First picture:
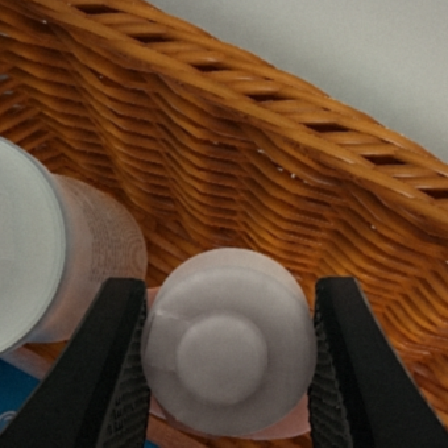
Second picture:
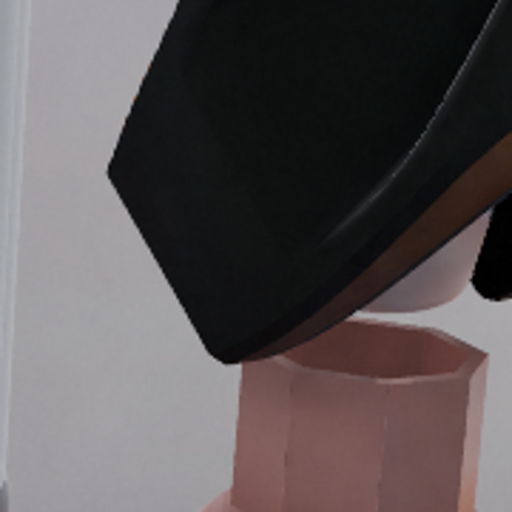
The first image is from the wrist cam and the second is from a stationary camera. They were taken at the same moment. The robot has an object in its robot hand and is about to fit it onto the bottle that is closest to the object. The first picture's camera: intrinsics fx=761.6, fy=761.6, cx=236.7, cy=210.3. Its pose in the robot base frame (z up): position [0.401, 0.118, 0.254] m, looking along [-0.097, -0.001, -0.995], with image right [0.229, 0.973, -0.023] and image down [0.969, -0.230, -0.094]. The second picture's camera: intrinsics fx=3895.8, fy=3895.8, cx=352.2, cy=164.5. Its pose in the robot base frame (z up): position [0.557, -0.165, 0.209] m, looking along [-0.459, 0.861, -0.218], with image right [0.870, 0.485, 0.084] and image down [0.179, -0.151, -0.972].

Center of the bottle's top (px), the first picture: (208, 379)
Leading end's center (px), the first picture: (231, 323)
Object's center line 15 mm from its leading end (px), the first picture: (228, 356)
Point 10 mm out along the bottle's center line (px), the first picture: (204, 387)
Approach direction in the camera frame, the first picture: [0.02, 0.09, 1.00]
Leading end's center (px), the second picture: (321, 245)
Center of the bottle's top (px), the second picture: (368, 349)
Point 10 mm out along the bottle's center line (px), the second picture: (379, 230)
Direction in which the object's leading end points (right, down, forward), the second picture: [-0.27, 0.89, 0.37]
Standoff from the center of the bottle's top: 6.0 mm
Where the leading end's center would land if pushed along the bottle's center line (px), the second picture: (315, 315)
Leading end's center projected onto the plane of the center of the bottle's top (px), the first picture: (232, 321)
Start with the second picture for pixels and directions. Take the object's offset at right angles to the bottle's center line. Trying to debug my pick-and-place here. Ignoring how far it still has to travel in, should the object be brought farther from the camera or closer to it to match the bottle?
Closer
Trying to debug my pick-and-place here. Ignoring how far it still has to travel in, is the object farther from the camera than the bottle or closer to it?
Farther
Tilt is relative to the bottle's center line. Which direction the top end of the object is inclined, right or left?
It is inclined to the right.
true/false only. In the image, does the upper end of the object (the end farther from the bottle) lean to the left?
false
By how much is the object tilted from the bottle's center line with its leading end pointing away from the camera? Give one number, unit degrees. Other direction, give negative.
+10
